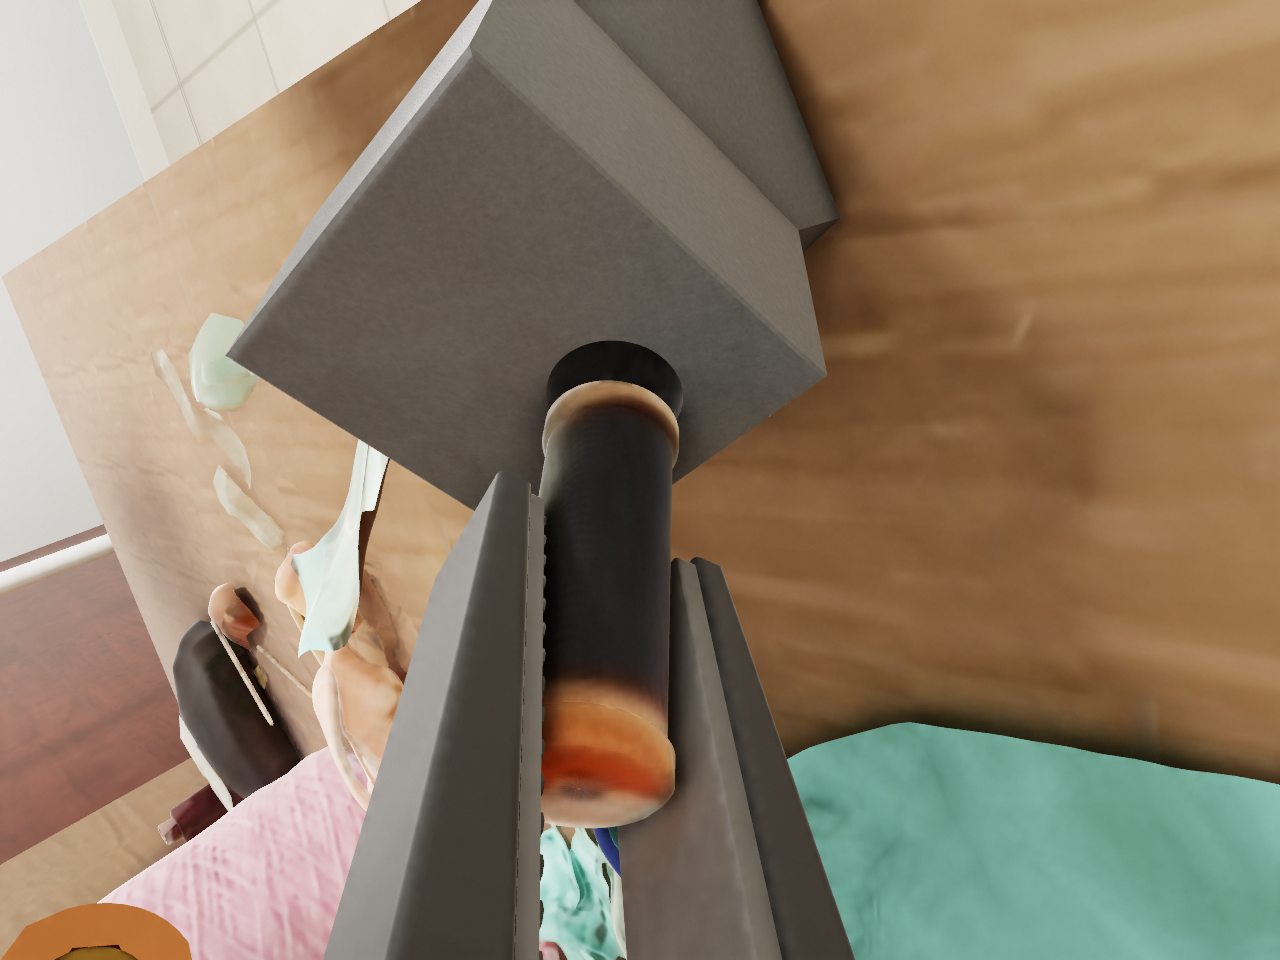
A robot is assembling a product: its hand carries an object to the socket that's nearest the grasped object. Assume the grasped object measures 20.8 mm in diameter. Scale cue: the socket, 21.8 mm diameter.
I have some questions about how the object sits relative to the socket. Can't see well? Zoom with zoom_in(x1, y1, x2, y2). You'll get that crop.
zoom_in(180, 100, 970, 890)
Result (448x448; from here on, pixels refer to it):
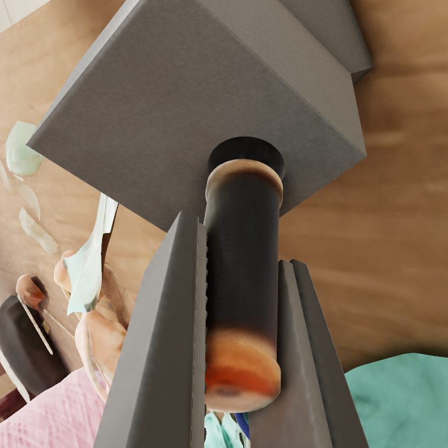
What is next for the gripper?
Move the object 2 mm toward the viewer. Then push it straight in.
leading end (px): x=244, y=187
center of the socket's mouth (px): x=246, y=168
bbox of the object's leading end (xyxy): [207, 157, 282, 214]
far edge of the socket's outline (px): x=243, y=197
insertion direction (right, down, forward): [0.03, -0.69, 0.72]
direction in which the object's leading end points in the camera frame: [0.04, -0.70, 0.71]
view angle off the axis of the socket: 38 degrees
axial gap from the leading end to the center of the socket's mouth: 6 mm
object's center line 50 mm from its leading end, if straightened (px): x=231, y=348
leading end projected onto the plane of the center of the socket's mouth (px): x=246, y=172
